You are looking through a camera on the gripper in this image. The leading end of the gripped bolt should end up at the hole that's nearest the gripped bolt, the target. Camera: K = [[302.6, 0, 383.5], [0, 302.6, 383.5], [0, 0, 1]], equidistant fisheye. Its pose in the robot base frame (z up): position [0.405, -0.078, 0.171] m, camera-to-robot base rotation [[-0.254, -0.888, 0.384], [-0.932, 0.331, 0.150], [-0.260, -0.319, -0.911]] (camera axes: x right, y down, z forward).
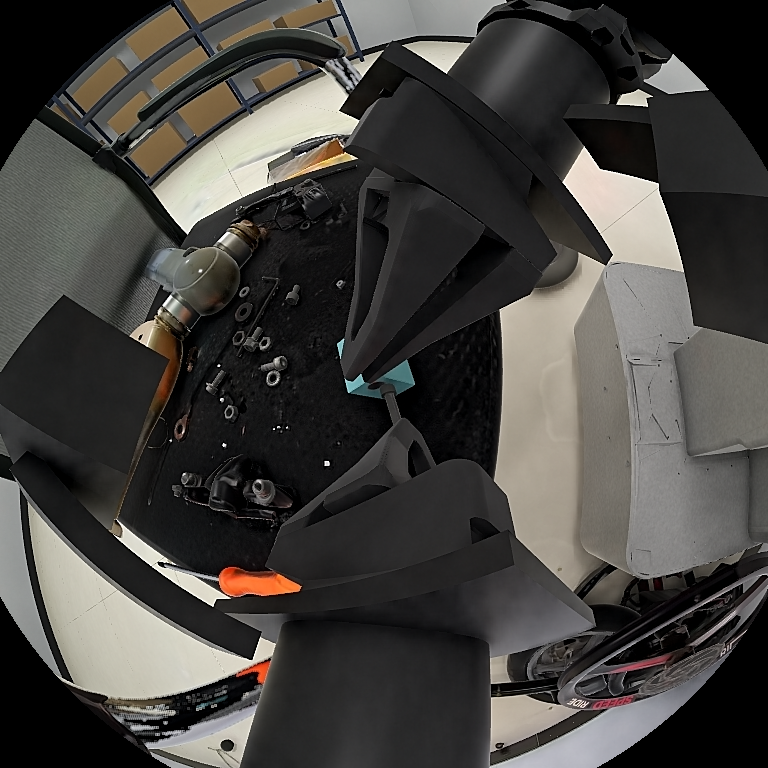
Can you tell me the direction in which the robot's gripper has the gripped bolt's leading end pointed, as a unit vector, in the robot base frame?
[0.99, 0.03, -0.14]

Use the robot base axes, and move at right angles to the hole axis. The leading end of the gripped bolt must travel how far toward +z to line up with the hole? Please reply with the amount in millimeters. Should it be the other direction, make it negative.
0.6

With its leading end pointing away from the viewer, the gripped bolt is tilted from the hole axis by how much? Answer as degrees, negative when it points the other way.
8

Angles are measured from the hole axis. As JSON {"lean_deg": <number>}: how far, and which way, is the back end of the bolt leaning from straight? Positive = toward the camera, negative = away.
{"lean_deg": 8}

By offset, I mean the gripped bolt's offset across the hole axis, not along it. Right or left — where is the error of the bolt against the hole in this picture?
Right

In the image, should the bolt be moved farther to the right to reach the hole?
No

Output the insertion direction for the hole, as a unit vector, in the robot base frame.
[1.00, 0.00, 0.00]

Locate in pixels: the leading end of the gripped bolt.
(386, 386)

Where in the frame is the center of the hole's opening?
(376, 385)

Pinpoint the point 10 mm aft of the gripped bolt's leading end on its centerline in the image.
(391, 403)

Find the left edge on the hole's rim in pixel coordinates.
(367, 388)

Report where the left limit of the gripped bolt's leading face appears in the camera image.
(378, 388)

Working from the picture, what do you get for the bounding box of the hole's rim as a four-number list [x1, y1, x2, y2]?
[367, 381, 384, 389]

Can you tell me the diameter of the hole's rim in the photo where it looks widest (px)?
17

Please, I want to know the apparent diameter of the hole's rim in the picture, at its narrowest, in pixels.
7

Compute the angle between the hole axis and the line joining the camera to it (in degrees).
67

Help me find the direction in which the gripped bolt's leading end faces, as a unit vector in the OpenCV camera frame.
[-0.24, -0.82, 0.51]

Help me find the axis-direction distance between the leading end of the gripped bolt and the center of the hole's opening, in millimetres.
2.3

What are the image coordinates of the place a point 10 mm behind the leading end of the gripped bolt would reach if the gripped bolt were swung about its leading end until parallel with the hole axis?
(391, 404)

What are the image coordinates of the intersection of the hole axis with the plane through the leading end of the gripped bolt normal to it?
(377, 389)

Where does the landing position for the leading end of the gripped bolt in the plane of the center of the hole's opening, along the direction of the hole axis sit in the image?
(385, 382)
